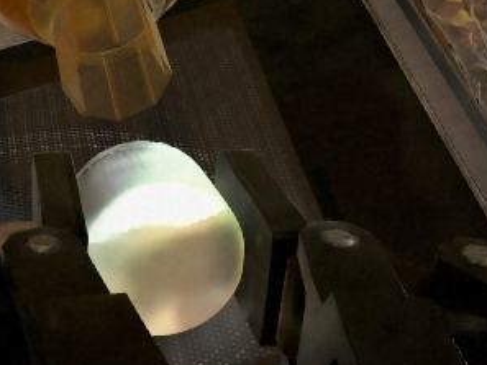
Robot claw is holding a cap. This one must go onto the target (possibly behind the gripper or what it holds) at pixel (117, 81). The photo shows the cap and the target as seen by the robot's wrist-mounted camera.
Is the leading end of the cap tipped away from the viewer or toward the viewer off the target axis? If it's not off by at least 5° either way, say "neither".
away
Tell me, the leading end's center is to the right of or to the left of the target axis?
left
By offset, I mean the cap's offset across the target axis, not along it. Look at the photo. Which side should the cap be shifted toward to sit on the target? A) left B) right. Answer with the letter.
B
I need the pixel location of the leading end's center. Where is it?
(138, 212)
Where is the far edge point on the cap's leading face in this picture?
(157, 277)
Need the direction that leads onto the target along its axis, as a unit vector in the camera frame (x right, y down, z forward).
[-0.11, -0.73, 0.68]
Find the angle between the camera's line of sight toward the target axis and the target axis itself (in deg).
44°
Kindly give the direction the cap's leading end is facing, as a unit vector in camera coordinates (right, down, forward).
[-0.06, -0.34, 0.94]
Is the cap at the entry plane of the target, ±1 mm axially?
no
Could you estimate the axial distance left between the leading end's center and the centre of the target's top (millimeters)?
38.0 mm
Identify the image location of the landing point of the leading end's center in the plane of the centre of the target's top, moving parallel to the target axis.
(108, 83)
